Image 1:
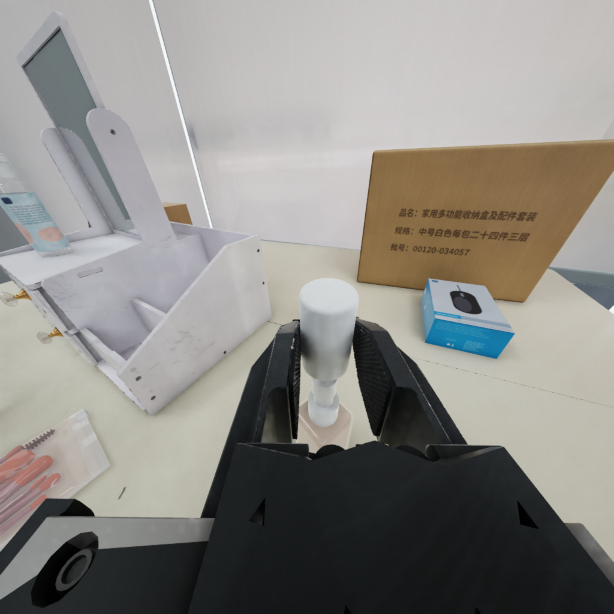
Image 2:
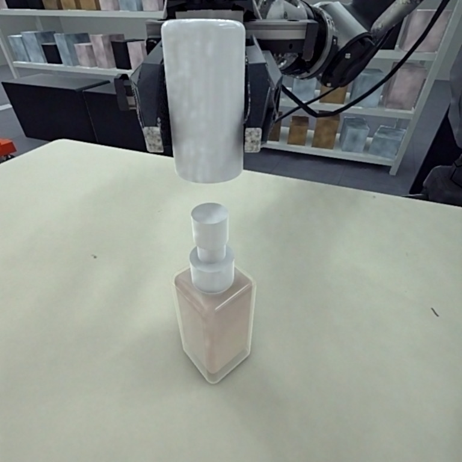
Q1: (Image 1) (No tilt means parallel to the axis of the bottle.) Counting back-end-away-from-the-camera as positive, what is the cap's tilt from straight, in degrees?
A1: -4 degrees
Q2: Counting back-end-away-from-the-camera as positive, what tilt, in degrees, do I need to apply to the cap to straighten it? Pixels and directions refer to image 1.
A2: 4 degrees
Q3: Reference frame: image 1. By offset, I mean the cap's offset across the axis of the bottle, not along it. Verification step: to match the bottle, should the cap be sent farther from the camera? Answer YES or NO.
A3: YES
